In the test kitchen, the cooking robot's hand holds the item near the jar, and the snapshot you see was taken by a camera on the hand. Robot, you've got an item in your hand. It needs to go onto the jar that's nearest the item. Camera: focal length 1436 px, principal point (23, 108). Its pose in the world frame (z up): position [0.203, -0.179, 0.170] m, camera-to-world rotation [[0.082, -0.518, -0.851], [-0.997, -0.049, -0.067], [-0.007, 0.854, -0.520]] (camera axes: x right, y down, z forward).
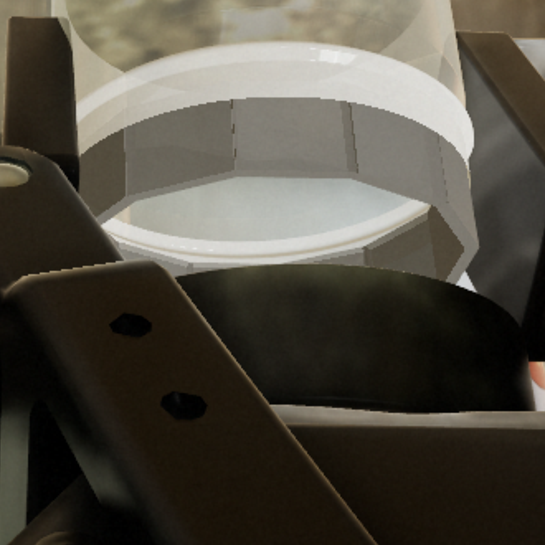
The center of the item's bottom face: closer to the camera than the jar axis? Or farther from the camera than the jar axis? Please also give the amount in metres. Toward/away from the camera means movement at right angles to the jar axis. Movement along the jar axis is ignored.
Farther, 0.0018 m

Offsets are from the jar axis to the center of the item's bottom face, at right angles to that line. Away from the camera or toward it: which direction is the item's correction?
Toward the camera.

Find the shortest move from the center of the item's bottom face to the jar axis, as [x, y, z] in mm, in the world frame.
[1.7, 0.8, 0.0]

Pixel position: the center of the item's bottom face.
(274, 363)

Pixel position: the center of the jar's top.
(263, 269)

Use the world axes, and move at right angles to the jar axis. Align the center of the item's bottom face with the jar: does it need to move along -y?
No

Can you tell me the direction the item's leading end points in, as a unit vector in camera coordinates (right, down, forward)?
[0.02, -0.86, 0.51]

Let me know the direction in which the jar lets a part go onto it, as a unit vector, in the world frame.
[0.00, 0.00, -1.00]

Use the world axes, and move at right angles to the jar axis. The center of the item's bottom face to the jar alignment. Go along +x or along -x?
+x

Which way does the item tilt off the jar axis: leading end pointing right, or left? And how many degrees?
Right, 1°
